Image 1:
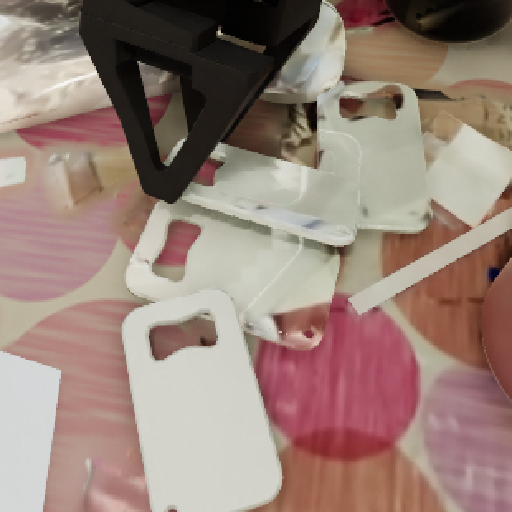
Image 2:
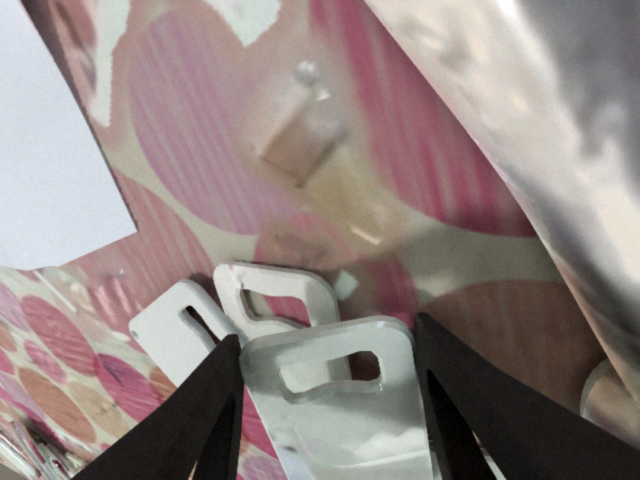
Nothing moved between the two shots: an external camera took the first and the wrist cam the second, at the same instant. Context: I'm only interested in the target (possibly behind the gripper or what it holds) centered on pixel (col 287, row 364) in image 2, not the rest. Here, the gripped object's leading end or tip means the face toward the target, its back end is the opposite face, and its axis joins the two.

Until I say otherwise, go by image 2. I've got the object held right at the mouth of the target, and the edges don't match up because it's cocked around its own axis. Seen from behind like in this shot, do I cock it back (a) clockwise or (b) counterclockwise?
a
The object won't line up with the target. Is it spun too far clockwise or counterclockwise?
It's spun 2° too far counterclockwise.
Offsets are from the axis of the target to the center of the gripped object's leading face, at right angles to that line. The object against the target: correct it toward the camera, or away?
away
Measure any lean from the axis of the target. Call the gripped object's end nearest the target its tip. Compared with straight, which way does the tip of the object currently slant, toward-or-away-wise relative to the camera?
Away from the camera
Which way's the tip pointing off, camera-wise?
Away from the camera.
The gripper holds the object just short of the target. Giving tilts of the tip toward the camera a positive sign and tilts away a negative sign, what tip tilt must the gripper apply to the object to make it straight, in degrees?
+13°
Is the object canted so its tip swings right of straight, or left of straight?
Left
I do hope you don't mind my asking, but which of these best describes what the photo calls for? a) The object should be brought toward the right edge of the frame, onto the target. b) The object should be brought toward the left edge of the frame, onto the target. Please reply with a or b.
b
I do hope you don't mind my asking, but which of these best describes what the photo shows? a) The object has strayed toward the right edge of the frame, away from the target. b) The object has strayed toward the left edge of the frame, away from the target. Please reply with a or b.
a
